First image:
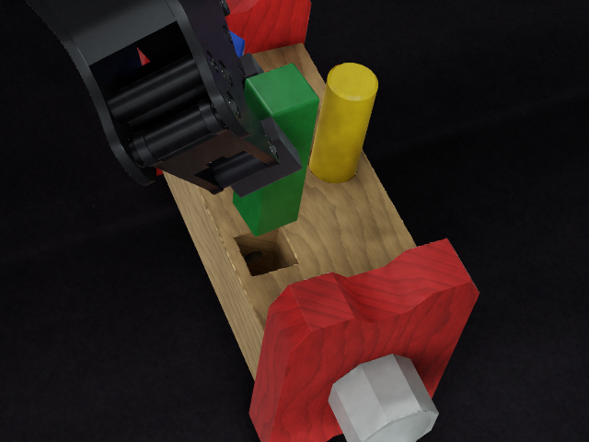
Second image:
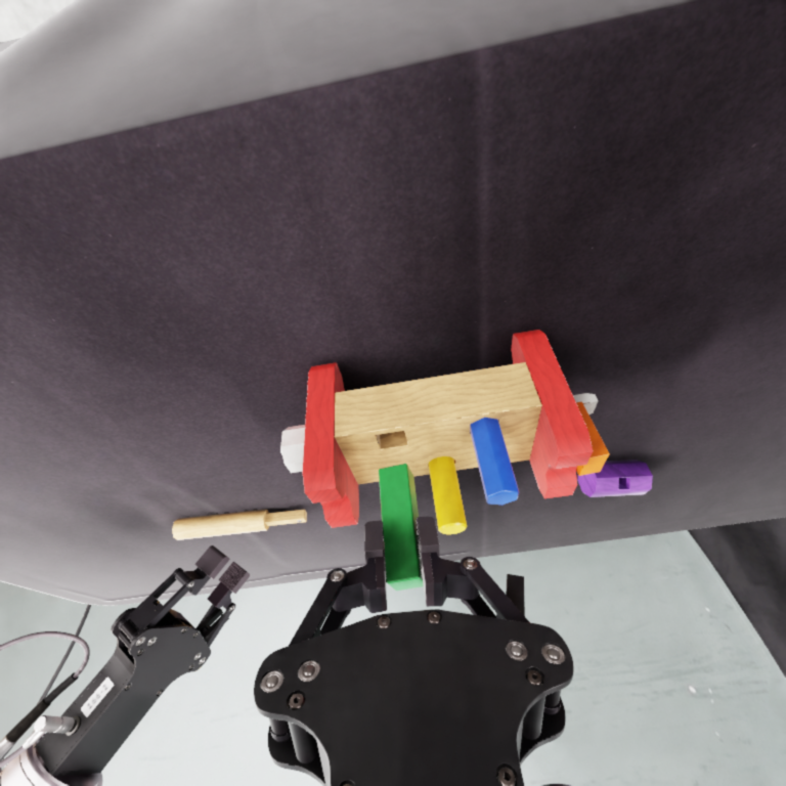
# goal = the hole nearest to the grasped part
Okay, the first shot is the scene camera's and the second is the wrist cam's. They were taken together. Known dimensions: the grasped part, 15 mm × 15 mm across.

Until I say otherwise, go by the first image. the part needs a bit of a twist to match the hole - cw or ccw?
cw

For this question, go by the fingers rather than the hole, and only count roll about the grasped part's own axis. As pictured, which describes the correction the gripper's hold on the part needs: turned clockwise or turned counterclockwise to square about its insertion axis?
It needs to be turned clockwise.

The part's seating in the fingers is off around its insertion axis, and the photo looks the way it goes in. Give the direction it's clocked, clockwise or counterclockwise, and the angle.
counterclockwise, 14°

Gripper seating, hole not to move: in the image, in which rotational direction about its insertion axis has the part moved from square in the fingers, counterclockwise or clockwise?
Counterclockwise

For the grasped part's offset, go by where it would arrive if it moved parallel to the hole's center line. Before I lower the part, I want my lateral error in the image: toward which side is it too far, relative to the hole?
The left.
